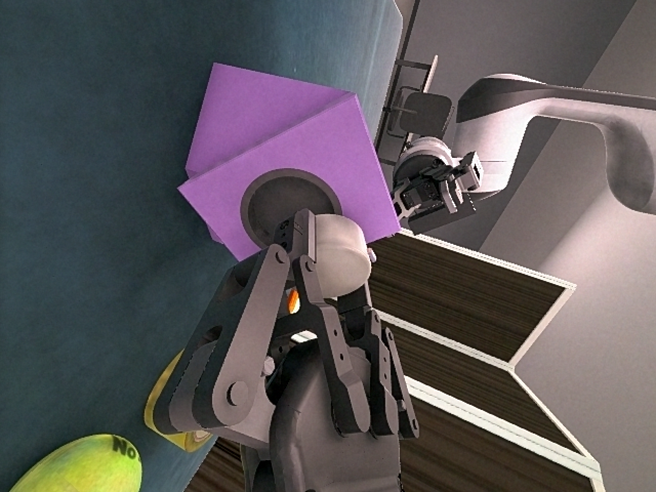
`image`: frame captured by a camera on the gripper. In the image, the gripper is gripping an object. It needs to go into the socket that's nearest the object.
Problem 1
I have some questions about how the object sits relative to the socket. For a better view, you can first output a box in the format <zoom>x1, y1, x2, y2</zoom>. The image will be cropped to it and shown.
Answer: <zoom>200, 140, 460, 400</zoom>
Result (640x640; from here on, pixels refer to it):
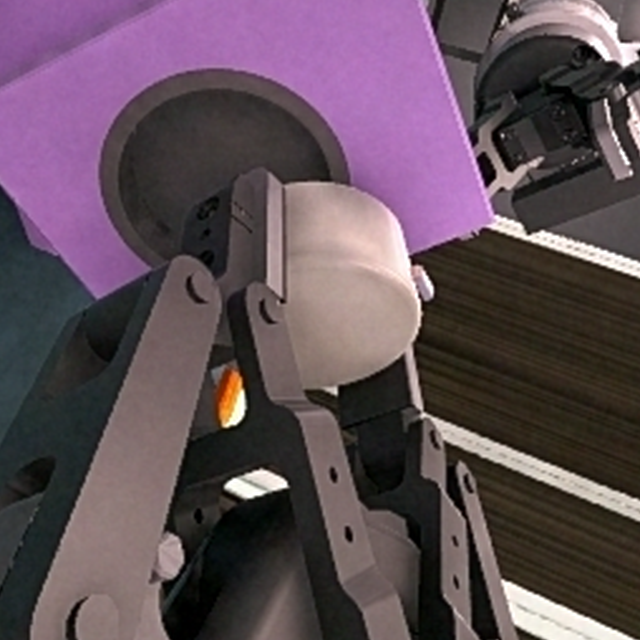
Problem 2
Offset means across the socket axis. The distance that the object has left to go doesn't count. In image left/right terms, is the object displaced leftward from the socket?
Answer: No
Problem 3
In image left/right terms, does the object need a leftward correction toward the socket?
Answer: Yes
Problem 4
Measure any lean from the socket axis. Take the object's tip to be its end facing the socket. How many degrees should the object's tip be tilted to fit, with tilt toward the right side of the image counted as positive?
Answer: 5°
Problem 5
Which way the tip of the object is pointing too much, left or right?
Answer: It points too much to the left.
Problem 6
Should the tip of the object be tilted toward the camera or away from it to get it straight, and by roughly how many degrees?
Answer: Away from the camera, 13°
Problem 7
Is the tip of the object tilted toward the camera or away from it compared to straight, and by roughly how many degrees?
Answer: Toward the camera, 13°
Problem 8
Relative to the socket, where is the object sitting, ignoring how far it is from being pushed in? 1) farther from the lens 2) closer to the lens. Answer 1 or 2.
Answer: 1
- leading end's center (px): (307, 256)
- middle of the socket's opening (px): (226, 194)
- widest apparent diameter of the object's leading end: 195 px
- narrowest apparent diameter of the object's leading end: 135 px
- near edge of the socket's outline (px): (232, 89)
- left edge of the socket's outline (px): (118, 182)
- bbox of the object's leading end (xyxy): [208, 181, 403, 316]
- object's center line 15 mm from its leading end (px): (310, 298)
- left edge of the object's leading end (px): (208, 253)
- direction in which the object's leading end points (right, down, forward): [-0.08, -0.73, 0.68]
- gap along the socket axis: 8 mm
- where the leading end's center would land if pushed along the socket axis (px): (306, 241)
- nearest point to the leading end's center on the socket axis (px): (223, 208)
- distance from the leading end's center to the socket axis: 27 mm
